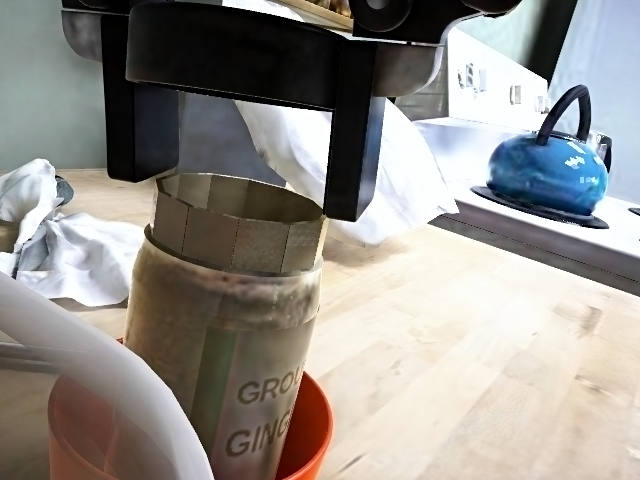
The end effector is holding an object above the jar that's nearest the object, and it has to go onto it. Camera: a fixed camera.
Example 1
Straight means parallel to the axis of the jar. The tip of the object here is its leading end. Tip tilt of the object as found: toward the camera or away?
As found, the tip is tilted 5° toward the camera.

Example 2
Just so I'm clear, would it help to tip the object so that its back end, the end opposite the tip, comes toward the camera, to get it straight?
Yes

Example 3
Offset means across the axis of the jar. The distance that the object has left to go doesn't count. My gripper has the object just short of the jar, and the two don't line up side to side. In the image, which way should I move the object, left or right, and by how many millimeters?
Right, 5.0 mm

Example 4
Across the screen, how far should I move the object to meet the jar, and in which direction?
5.0 mm to the right

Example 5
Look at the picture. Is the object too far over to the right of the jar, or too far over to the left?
left

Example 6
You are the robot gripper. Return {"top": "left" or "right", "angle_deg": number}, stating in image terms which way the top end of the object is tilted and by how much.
{"top": "left", "angle_deg": 4}

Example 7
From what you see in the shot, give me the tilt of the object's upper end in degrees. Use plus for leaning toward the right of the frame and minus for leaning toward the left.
-4°

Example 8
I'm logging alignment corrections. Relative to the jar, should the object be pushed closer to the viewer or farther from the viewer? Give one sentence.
It should be pushed farther from the viewer.
